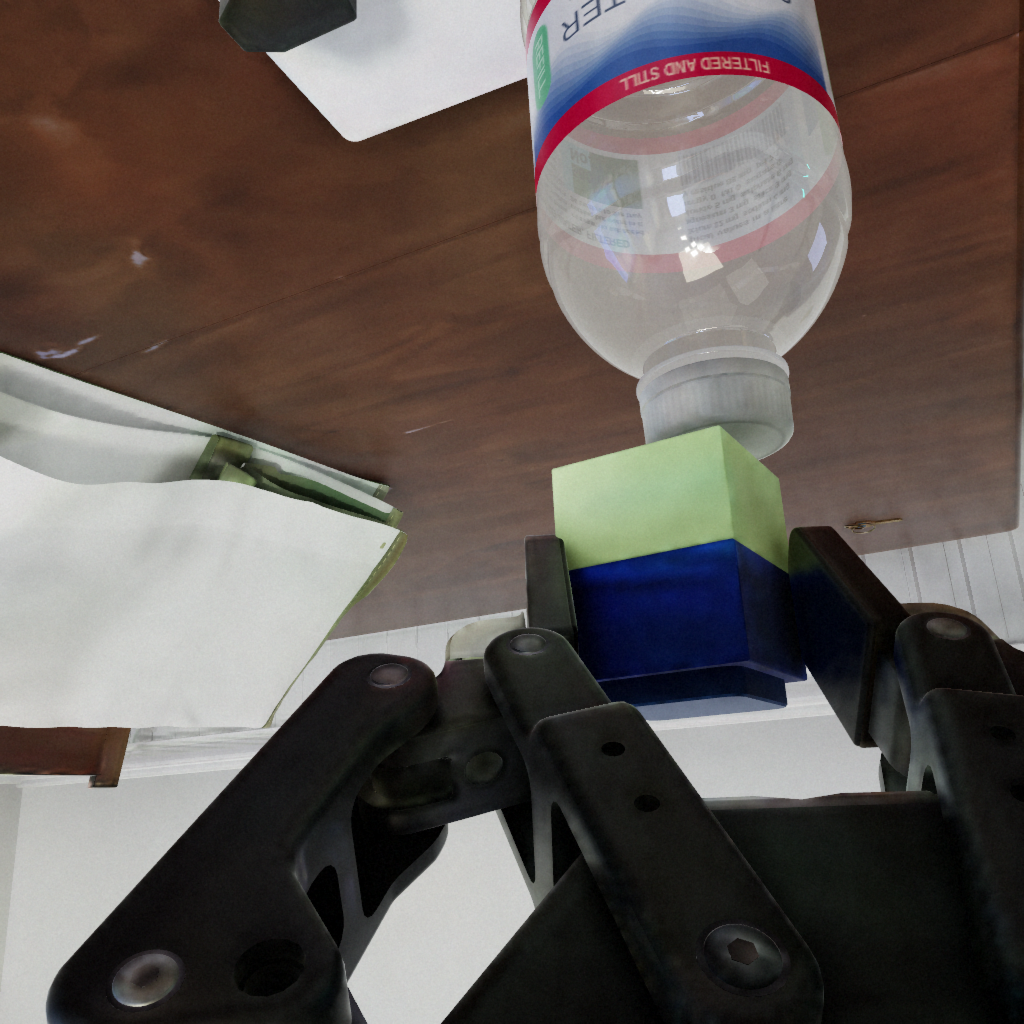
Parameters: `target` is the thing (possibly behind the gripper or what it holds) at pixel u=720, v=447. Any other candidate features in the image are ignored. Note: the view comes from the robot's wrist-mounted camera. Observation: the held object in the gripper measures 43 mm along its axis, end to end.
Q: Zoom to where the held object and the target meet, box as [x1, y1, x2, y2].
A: [400, 280, 870, 750]
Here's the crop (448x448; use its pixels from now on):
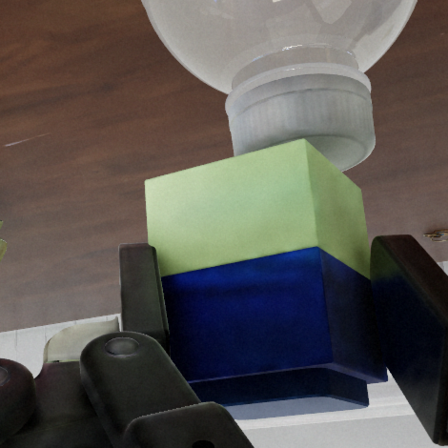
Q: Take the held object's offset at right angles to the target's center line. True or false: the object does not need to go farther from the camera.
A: False
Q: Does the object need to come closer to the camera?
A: No.
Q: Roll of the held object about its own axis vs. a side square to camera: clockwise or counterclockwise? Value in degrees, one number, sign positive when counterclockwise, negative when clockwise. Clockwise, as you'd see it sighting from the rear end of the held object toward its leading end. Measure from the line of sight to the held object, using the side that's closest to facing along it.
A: 21
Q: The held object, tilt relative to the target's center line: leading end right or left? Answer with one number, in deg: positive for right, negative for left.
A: 1
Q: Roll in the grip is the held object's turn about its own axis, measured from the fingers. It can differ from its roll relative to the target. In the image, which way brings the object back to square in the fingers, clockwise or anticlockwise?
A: clockwise
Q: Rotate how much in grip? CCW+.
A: -32°
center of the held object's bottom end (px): (255, 184)
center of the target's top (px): (305, 159)
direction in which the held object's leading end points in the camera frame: [-0.04, -0.95, 0.32]
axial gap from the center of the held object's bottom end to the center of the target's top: 6.0 mm
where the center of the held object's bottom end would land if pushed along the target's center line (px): (252, 155)
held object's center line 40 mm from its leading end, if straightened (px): (279, 392)
